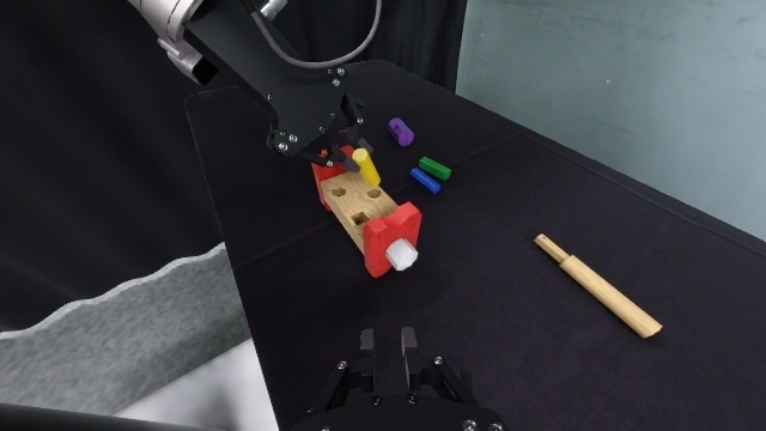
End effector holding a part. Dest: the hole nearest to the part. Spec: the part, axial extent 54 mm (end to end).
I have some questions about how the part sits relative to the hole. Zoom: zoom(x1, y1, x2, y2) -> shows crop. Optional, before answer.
zoom(320, 130, 440, 250)
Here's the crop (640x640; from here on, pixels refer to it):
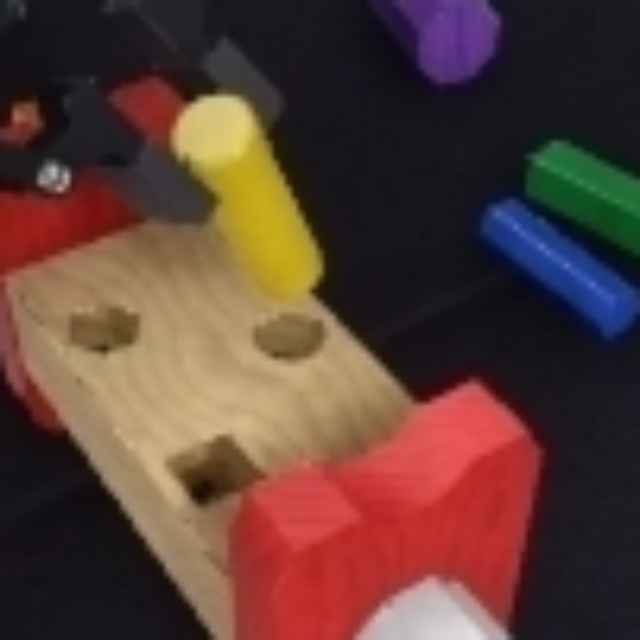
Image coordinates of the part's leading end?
(287, 270)
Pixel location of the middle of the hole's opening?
(289, 335)
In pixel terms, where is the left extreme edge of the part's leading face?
(253, 275)
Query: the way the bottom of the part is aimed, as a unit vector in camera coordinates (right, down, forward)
[0.22, 0.34, 0.91]
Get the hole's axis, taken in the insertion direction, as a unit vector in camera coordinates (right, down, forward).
[-0.01, 0.67, 0.75]
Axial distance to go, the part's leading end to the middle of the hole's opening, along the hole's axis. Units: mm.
16.4 mm
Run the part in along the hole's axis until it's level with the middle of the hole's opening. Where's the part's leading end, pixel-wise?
(288, 326)
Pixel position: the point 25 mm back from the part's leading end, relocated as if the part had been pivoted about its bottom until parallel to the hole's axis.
(286, 175)
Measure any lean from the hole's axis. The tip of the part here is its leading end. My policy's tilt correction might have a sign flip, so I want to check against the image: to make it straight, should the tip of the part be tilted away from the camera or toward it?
The tip should be tilted toward the camera.
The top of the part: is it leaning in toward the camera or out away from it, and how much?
In toward the camera, 21.0 degrees
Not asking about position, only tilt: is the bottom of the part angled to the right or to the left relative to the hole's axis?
Right
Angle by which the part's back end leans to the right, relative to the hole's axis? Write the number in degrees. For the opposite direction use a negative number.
-14.2
